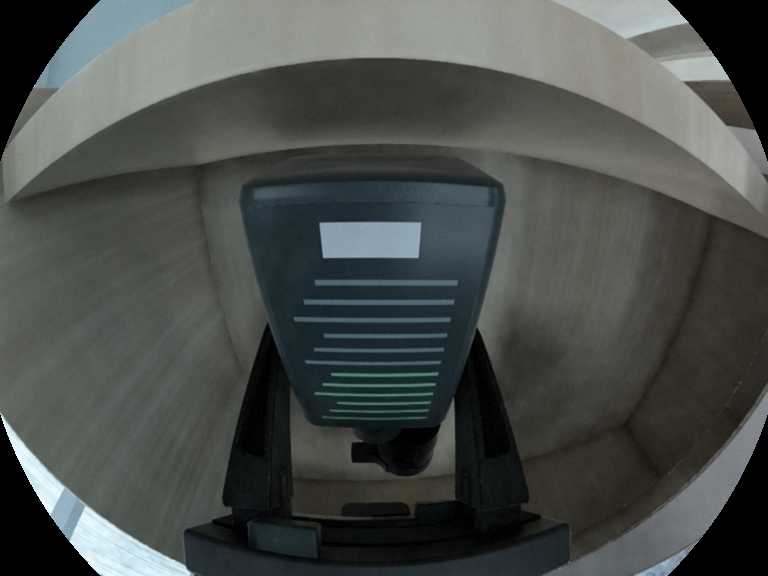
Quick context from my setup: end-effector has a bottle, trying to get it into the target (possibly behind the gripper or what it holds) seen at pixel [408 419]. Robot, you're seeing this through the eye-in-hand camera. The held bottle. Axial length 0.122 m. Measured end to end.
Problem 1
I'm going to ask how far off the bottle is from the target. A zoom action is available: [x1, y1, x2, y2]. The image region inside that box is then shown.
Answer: [260, 210, 540, 490]
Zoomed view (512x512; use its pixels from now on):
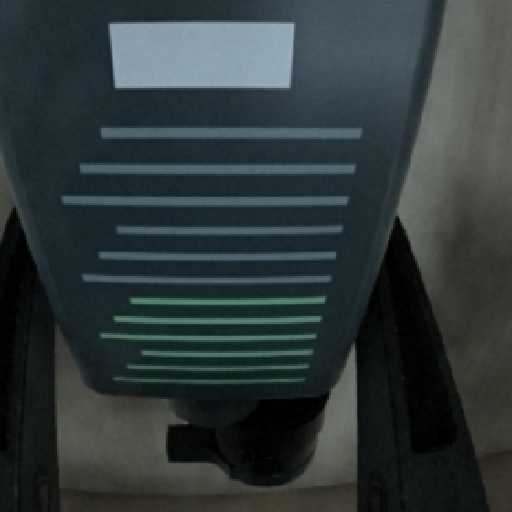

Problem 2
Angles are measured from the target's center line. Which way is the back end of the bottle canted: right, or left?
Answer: It's canted right.

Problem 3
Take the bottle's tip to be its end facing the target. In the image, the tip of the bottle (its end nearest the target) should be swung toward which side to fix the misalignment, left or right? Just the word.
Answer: right

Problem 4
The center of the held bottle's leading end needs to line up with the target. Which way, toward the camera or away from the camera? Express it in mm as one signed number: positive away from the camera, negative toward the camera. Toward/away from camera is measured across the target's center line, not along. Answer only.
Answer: 3.4

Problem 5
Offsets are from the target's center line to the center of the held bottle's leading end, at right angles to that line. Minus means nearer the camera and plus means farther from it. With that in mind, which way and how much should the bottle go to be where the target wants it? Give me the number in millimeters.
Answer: +3.4 mm

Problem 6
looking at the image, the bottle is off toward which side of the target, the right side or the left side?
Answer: the left side

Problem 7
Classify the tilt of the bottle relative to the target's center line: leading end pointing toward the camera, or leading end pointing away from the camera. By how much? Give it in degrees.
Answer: Away, 10°
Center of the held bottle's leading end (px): [211, 380]
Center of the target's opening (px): [270, 382]
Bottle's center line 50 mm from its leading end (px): [209, 267]
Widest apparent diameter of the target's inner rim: 107 px
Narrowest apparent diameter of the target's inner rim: 80 px
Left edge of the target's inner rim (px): [216, 382]
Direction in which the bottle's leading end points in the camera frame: [-0.01, 0.82, 0.57]
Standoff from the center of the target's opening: 5.2 mm
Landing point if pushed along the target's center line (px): [212, 390]
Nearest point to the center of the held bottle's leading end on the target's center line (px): [271, 371]
